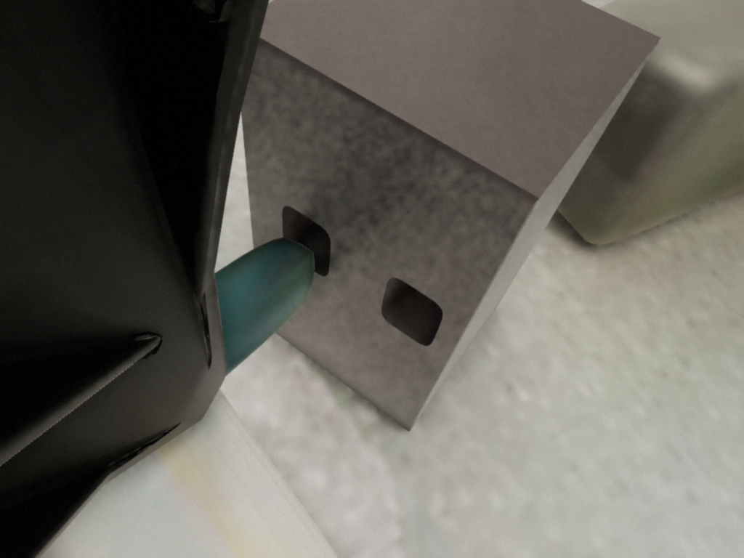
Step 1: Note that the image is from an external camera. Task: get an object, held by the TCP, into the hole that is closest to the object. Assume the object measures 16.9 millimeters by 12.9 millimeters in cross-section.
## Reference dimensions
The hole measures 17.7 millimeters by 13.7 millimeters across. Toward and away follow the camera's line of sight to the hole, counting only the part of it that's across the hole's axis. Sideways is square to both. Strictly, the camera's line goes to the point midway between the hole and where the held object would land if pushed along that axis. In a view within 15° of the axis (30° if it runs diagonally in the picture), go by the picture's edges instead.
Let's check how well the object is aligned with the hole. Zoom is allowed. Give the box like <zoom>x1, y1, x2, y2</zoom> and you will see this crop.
<zoom>150, 130, 390, 370</zoom>
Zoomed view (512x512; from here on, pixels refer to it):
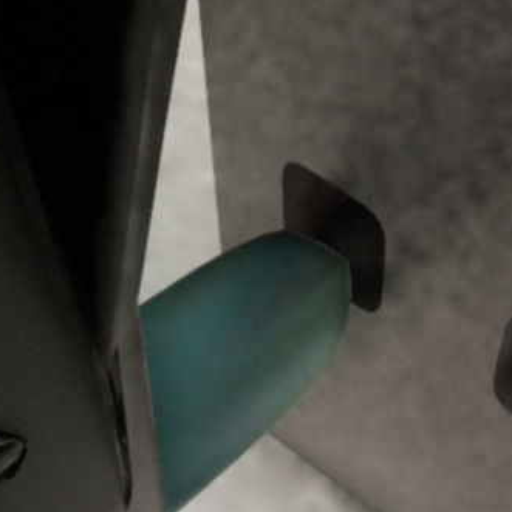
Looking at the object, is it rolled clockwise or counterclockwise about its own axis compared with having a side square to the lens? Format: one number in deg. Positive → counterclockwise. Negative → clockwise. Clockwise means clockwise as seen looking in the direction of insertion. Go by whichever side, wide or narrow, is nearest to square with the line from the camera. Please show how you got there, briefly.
Across its leading end, its midline runs from (296, 258) to (358, 295)
Square to the camera, that would run from (302, 245) to (352, 308)
So it's rolled about 34° counterclockwise
Answer: 34
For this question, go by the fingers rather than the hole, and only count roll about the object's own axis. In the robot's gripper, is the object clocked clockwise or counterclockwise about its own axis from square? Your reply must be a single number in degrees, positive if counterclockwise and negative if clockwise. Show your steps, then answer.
Across its leading end, its midline runs from (296, 258) to (358, 295)
Square in the fingers, that would run from (296, 256) to (358, 297)
So it's rolled about 4° counterclockwise
Answer: 4
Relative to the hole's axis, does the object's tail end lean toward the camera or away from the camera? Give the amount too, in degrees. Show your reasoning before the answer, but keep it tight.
If it were straight, the object would be seen about 63° from end-on
It's seen about 54° from end-on
Its tail end leans 63 - 54 = 9° toward the camera, so its leading end points away from the camera
Answer: Toward, 9°
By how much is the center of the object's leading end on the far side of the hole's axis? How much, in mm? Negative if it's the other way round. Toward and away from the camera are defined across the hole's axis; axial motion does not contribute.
5.4
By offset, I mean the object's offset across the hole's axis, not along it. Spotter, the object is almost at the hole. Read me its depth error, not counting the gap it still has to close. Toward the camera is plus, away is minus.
-5.4 mm
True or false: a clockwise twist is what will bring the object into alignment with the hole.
True
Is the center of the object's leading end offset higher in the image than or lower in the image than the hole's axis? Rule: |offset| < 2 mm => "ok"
Lower
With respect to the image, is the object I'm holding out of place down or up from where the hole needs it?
down
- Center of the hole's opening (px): (332, 240)
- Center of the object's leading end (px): (327, 276)
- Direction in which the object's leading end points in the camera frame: [0.56, -0.52, 0.64]
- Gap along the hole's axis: 0.6 mm
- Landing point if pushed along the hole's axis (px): (331, 273)
